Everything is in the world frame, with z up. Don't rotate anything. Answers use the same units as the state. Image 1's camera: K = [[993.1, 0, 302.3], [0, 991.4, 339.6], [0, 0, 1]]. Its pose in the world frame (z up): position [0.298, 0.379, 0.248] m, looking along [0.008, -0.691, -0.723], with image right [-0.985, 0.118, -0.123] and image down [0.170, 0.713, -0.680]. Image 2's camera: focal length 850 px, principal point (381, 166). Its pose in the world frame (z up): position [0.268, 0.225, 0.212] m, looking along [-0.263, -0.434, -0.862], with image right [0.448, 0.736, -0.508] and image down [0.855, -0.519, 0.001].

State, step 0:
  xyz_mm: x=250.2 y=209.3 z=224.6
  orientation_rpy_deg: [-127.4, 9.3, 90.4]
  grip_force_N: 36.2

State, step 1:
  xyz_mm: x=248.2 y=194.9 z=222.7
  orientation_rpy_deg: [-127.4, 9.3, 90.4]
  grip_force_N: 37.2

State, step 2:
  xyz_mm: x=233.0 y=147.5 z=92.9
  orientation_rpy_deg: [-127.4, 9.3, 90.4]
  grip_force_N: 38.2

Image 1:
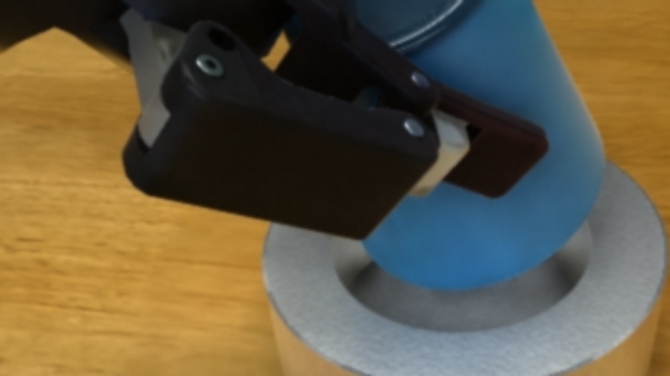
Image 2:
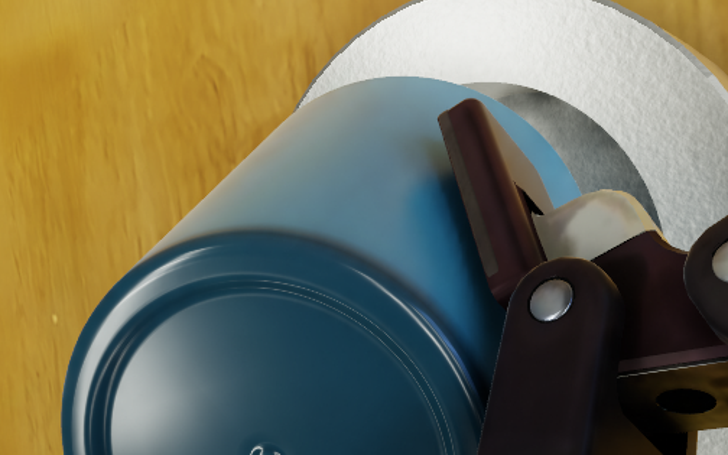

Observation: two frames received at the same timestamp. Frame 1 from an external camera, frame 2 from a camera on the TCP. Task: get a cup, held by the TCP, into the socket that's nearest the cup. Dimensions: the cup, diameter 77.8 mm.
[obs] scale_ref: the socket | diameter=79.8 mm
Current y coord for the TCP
147.5
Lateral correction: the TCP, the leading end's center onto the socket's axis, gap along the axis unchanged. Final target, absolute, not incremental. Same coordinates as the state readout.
x=239.6 y=155.5 z=92.9
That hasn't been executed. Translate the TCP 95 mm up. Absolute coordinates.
x=233.0 y=147.5 z=187.9
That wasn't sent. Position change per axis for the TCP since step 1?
x=-15.2 y=-47.4 z=-129.8
